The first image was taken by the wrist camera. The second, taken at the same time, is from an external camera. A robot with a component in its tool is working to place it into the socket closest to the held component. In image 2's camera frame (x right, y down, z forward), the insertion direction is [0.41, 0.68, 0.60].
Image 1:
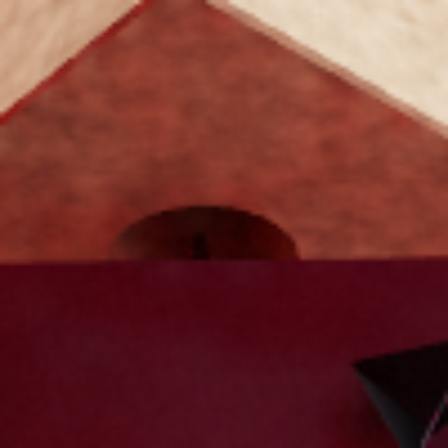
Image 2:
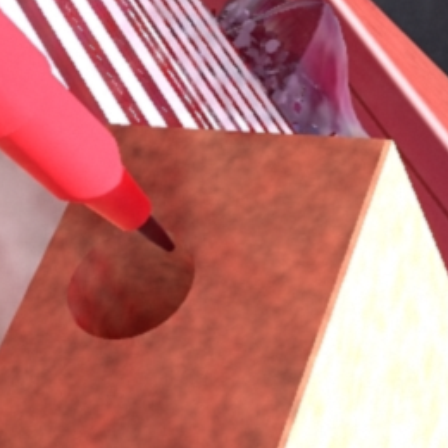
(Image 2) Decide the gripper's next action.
Tilt the component's rear end 12° right, pivoting on its leading end. Move the component 6 mm left. Then guide it straight in.
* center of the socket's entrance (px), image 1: (202, 263)
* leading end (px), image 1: (200, 231)
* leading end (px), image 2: (173, 250)
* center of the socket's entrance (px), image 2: (130, 282)
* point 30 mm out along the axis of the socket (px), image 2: (22, 107)
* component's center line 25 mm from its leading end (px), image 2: (44, 129)
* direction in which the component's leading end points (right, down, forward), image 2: [0.59, 0.57, 0.57]
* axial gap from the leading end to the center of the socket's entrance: 1 mm
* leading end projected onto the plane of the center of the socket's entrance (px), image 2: (176, 256)
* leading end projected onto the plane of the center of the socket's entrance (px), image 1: (199, 218)
